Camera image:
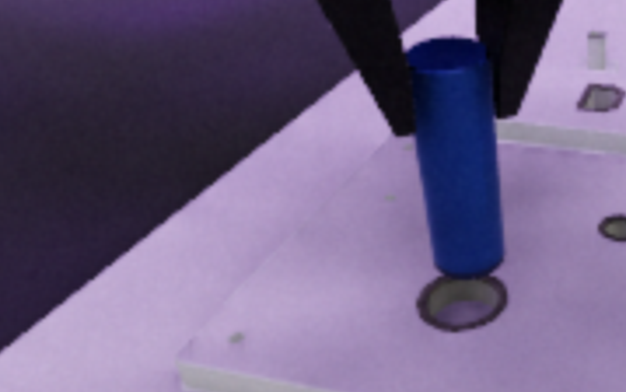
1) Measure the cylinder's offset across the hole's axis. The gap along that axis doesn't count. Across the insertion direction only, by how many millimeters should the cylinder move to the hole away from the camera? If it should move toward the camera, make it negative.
+3.9 mm
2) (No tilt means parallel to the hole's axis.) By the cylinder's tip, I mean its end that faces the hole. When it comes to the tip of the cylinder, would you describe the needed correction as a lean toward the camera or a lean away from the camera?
Toward
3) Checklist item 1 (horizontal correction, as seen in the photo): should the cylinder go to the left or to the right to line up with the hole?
Left
